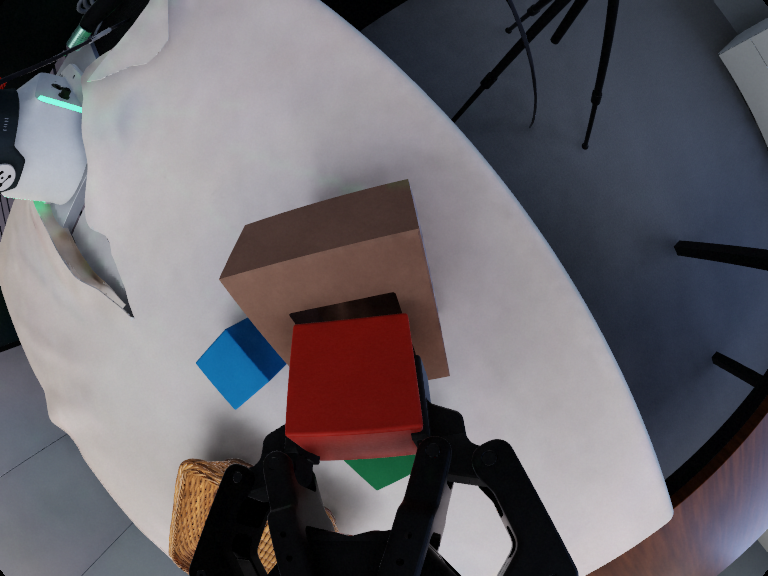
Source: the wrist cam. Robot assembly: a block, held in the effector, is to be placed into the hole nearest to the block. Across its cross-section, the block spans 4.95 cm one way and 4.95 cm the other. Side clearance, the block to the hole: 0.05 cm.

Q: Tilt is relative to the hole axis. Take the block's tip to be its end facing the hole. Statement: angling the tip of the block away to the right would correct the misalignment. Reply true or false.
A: true
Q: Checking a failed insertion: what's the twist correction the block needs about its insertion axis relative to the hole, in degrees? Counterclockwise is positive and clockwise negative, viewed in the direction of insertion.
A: 9°
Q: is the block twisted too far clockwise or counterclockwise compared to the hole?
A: clockwise
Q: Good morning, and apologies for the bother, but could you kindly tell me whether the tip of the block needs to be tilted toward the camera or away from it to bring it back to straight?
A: Away
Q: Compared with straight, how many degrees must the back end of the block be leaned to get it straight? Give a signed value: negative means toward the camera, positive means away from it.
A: -5°
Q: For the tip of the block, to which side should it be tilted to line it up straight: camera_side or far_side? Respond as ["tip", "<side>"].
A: ["tip", "far_side"]
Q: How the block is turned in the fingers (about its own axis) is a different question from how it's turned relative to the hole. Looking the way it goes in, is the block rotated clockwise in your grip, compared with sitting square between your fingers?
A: Yes
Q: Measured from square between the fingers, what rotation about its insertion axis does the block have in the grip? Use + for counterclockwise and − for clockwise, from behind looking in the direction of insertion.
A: -11°
